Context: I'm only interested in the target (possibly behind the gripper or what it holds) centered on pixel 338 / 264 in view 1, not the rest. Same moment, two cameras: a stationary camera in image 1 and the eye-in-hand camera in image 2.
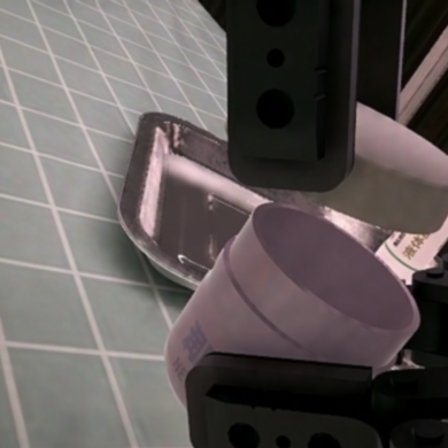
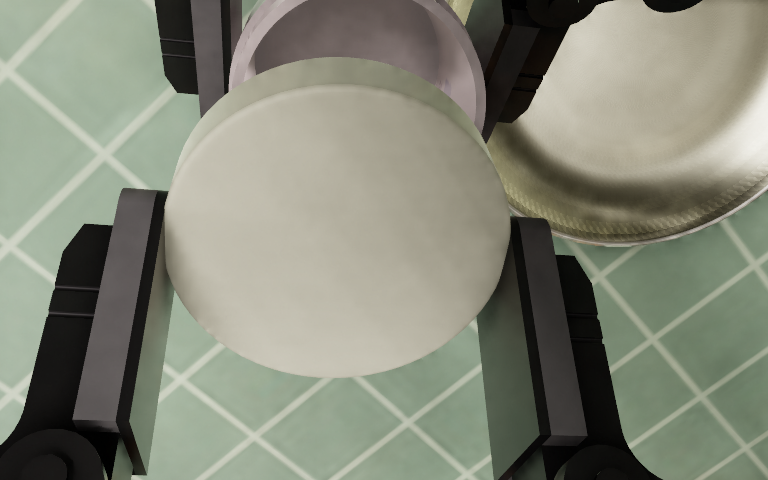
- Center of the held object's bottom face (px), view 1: [335, 171]
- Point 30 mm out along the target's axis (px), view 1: [417, 156]
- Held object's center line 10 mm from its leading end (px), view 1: [355, 130]
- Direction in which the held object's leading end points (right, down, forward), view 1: [-0.41, 0.82, 0.40]
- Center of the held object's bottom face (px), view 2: [337, 212]
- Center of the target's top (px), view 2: [360, 111]
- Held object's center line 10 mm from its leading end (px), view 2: [339, 245]
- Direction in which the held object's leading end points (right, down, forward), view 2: [-0.08, -0.54, 0.84]
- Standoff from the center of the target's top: 16.1 mm
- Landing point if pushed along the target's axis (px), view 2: [333, 177]
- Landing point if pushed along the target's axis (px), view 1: [297, 227]

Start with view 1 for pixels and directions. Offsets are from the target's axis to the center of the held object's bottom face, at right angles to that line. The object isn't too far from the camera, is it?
Yes, it is.

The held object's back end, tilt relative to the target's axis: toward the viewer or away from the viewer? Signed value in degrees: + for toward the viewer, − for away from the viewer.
0

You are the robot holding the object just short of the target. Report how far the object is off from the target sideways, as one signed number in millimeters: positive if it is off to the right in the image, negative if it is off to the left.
-12.7 mm

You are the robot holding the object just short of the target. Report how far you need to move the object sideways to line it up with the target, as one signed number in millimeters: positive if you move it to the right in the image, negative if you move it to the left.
+12.7 mm

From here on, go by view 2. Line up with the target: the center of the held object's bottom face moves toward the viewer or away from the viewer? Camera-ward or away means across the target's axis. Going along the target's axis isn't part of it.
Toward

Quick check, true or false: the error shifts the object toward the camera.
False

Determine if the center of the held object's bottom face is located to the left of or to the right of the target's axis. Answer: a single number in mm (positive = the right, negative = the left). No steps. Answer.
-6.8

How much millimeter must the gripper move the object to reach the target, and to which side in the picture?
6.8 mm to the right
